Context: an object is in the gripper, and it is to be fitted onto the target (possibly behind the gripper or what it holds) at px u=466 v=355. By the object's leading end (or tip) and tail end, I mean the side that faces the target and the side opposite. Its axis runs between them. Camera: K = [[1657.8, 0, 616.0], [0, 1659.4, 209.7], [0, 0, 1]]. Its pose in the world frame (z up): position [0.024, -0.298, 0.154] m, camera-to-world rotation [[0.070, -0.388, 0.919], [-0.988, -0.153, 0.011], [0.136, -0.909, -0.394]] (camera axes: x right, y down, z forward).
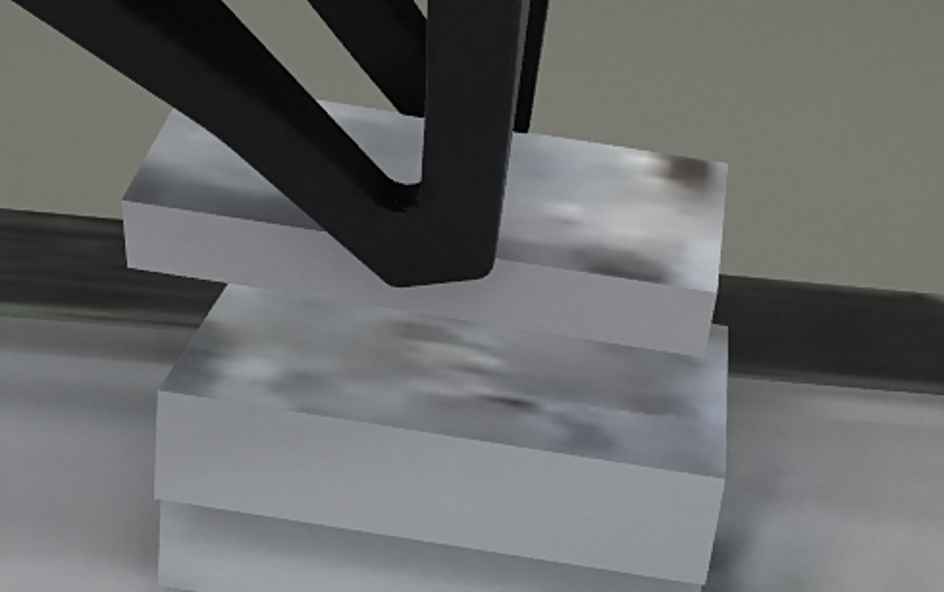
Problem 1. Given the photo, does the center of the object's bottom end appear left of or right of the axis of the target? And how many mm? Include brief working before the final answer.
Leading end at (435, 245), target at (466, 355)
Gap along the axis ≈ 16.9 mm
Pushed straight on, it lands at (424, 349)
Its miss has a component of 42.5 px left
Scale that way ≈ 6.87 px/mm
Offset = 42.5 / 6.87 = 6.2 mm
Answer: left, 6.2 mm
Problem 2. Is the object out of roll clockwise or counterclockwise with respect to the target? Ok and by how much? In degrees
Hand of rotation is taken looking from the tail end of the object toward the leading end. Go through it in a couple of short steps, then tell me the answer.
Across its leading end, its midline runs from (161, 203) to (710, 288)
Matched to the target, that would run from (161, 203) to (710, 288)
So it's rolled about 0°
Answer: 0°
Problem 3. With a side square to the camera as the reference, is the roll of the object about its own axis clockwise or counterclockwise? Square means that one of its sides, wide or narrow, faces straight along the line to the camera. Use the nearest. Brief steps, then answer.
Across its leading end, its midline runs from (161, 203) to (710, 288)
Square to the camera, that would run from (150, 229) to (710, 261)
So it's rolled about 9° clockwise
Answer: clockwise
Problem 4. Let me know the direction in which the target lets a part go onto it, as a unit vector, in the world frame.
[0.00, 0.00, -1.00]
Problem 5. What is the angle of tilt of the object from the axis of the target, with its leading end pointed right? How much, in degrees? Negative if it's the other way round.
+2
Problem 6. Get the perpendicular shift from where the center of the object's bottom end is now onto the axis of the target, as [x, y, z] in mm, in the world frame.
[0.2, -6.2, 0.0]
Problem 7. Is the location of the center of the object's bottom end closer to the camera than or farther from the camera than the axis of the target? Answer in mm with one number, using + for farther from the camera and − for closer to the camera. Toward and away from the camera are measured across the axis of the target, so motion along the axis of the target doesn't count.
+0.5
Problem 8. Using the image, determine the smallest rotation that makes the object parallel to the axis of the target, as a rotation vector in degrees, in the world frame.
[0, 15, 0]
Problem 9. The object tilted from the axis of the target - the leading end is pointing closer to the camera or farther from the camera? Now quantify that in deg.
farther, 15°
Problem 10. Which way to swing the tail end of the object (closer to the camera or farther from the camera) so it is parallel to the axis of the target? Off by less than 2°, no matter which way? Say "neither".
farther
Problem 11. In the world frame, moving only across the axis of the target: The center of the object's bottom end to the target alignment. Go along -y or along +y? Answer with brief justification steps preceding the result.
Move right ≈ 6.2 mm, along [0.11, -0.99, 0.00]
Move farther from the camera ≈ -0.5 mm, along [0.99, 0.11, 0.00]
y: 6.2 × -0.99 + -0.5 × 0.11 = -6.2 mm
Answer: -y
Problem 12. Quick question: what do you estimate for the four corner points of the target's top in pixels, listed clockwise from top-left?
(247, 250), (730, 325), (728, 481), (153, 391)
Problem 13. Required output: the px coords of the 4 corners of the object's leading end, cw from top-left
(192, 144), (716, 225), (704, 357), (127, 267)
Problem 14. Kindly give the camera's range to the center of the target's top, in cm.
24.4 cm
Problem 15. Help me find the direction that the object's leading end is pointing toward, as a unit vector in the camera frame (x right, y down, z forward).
[-0.11, 0.78, 0.61]
